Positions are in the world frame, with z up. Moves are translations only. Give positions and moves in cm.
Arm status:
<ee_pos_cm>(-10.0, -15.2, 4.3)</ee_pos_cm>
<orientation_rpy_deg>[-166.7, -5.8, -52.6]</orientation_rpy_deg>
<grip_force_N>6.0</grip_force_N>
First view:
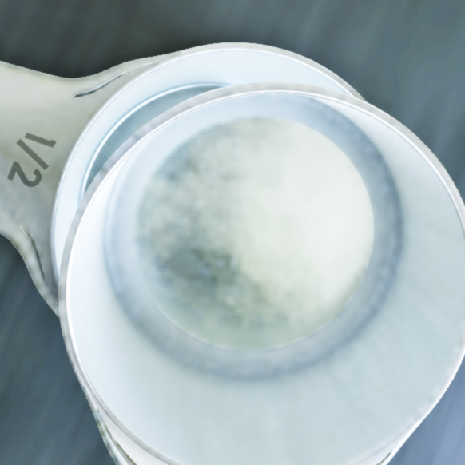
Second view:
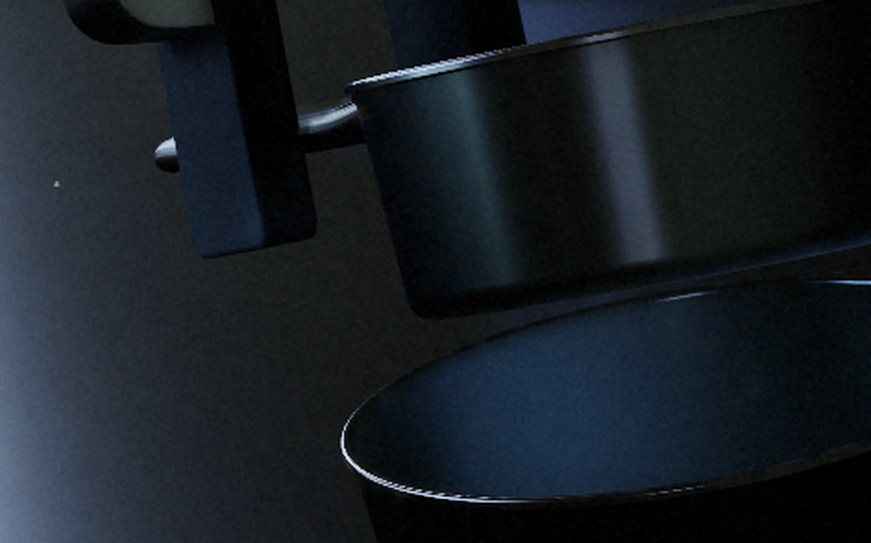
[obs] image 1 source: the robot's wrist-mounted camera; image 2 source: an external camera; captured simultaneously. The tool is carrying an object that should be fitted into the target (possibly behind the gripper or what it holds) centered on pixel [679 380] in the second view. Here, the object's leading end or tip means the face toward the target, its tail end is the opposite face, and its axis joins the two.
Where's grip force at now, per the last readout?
6.0 N
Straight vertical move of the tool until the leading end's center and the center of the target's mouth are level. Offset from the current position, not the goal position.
(0.0, 0.0, -1.1)
